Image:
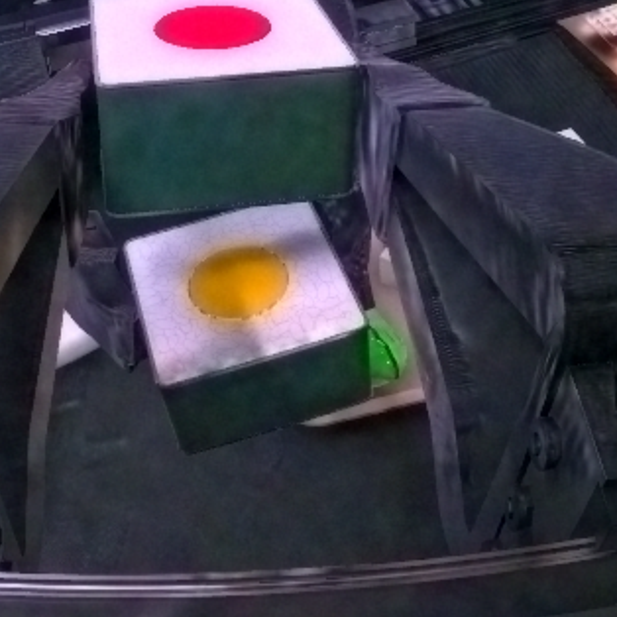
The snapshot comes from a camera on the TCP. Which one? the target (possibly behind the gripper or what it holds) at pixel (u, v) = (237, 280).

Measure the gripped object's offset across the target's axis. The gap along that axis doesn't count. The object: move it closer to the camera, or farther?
Closer
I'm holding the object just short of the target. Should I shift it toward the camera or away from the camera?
I should shift it toward the camera.
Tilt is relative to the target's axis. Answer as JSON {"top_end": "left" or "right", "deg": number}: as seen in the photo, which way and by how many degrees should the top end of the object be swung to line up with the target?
{"top_end": "left", "deg": 8.6}
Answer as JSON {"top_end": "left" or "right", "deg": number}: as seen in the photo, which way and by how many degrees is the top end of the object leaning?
{"top_end": "right", "deg": 8.6}
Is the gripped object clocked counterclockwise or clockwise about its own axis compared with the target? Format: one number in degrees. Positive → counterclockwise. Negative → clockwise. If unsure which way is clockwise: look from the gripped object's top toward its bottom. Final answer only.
-4.5
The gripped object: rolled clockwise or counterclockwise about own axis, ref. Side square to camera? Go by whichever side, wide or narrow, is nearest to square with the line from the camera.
counterclockwise
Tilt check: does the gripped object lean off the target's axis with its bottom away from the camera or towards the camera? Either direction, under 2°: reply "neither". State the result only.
towards
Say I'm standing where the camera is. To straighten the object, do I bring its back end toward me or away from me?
Toward
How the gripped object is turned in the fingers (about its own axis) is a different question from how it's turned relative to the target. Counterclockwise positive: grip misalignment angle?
+6.9°
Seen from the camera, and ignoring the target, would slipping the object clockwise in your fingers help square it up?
Yes
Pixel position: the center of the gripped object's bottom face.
[215, 149]
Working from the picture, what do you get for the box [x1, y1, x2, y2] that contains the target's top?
[118, 186, 374, 389]
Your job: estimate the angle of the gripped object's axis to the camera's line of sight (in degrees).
61.2
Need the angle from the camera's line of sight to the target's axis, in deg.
43.6
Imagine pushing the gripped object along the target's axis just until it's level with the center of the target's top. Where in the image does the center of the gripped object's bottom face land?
[237, 265]
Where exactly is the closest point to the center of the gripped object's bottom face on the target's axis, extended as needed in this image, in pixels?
[214, 164]
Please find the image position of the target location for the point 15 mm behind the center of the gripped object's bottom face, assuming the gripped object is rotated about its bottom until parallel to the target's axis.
[200, 75]
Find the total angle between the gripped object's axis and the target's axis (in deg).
12.7
